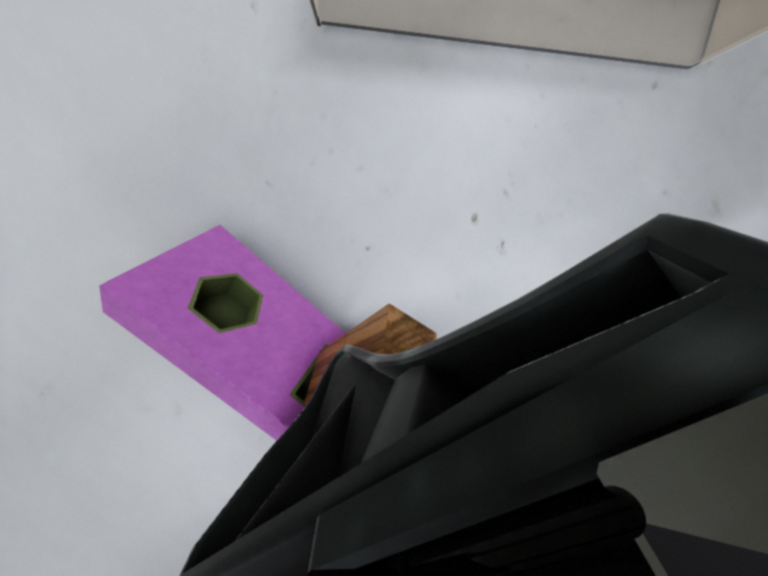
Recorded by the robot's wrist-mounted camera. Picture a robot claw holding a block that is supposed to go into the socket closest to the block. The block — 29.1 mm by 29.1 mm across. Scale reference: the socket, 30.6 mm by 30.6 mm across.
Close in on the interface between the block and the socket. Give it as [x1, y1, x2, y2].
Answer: [220, 300, 440, 520]
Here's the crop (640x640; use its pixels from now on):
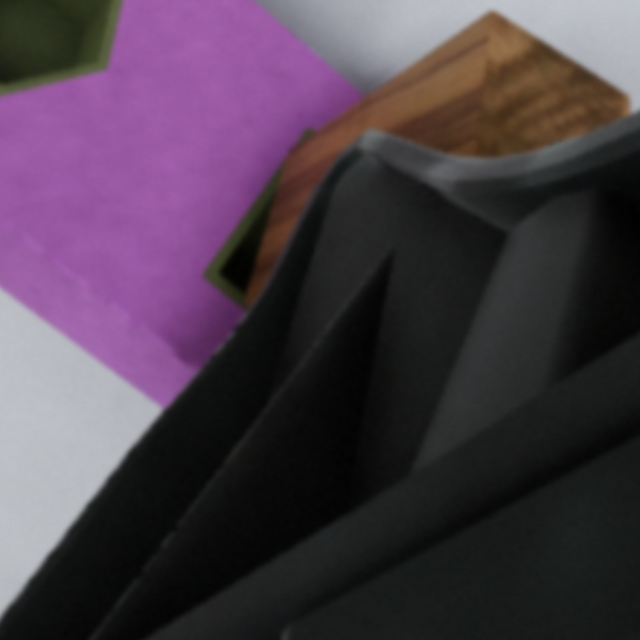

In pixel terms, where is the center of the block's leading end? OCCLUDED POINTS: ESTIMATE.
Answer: [336, 251]

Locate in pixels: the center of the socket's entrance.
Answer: [332, 253]

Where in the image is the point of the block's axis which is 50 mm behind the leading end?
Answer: [520, 158]

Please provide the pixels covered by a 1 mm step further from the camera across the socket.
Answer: 4.9

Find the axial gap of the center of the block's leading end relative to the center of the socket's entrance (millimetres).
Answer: 1.4 mm

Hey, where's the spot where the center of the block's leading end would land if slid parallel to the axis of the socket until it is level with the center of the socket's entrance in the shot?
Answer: [332, 253]

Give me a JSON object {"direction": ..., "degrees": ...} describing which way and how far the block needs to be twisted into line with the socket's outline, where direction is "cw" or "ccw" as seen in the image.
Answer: {"direction": "cw", "degrees": 17}

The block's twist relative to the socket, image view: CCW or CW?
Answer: CCW

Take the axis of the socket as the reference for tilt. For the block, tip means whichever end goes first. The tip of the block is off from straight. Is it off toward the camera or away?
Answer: toward

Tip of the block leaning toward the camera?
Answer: Yes

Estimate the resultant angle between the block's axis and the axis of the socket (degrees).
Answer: 4°
